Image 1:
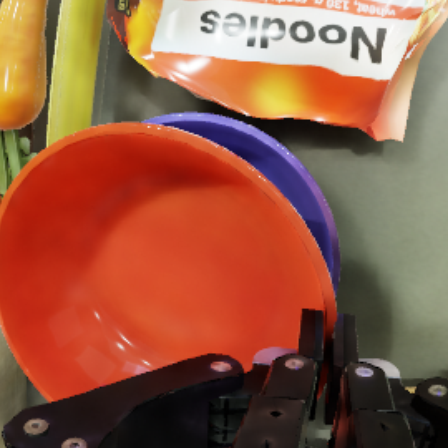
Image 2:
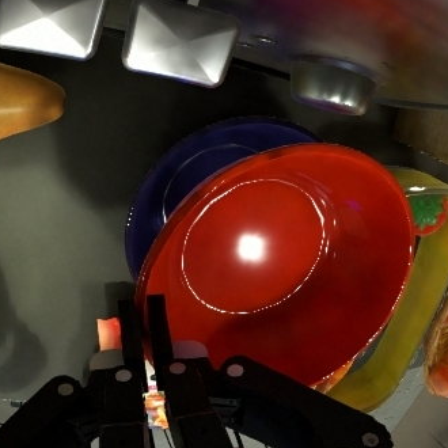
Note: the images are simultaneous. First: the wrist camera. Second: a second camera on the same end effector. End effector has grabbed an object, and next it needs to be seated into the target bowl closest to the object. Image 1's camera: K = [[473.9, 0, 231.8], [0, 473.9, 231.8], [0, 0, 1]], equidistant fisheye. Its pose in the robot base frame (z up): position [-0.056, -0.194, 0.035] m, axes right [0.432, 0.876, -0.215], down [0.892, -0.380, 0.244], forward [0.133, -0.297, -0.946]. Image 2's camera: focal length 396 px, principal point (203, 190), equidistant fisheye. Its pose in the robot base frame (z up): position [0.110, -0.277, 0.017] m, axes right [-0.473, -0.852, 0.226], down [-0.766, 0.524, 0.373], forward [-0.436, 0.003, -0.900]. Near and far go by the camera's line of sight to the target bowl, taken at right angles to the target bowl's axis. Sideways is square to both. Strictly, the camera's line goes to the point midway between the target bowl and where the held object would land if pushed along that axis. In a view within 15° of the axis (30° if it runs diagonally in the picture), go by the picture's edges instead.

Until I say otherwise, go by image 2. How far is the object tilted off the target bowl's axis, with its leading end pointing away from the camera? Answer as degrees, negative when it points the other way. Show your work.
If it were straight, the object would be seen about 37° from end-on
It's seen about 36° from end-on
Its tail end leans 37 - 36 = 1° nearer to the camera, so its leading end points further from the camera
Answer: 1
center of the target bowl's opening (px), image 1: (190, 262)
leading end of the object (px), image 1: (181, 274)
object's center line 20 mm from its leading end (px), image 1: (164, 291)
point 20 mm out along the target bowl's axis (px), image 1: (177, 276)
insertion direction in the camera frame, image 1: [0.21, -0.24, 0.95]
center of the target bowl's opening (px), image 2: (248, 237)
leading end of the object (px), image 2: (256, 250)
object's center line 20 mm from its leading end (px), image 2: (271, 269)
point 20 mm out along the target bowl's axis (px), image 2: (260, 255)
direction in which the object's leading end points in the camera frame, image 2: [-0.25, -0.33, 0.91]
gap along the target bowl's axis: 15.5 mm
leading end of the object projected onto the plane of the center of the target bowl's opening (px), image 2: (247, 237)
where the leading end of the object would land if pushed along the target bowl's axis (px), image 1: (191, 263)
